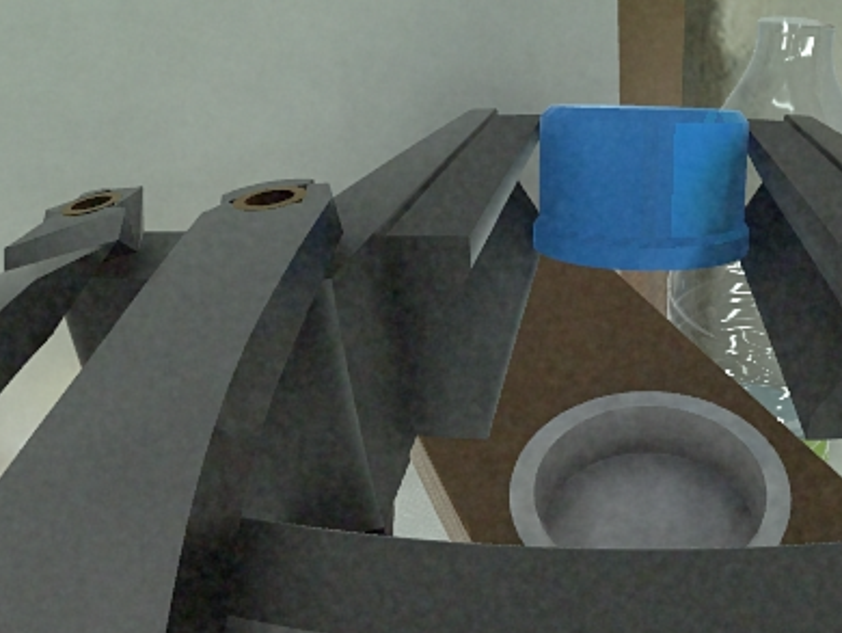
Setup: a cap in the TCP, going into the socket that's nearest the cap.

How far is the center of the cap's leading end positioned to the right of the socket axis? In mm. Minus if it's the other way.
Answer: -2.8
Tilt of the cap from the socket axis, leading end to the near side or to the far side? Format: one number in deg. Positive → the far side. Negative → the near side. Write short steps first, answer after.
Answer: If it were straight, the cap would be seen about 59° from end-on
It's seen about 78° from end-on
Its rear end leans 78 - 59 = 19° to the far side, so its leading end points to the near side
Final answer: -19
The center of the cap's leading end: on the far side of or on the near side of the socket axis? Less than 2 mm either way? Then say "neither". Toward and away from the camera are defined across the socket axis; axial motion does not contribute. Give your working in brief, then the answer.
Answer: Leading end at (640, 244), socket at (650, 485)
Gap along the axis ≈ 32.9 mm
Pushed straight in, it lands at (637, 401)
Its miss has a component of 83.6 px to the far side
Scale that way ≈ 4.25 px/mm
Offset = 83.6 / 4.25 = 19.7 mm
Final answer: Far side
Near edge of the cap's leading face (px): (638, 270)
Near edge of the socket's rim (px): (648, 584)
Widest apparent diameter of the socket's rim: 234 px
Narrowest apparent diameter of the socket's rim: 177 px
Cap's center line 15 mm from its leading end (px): (643, 145)
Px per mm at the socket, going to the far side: 4.8
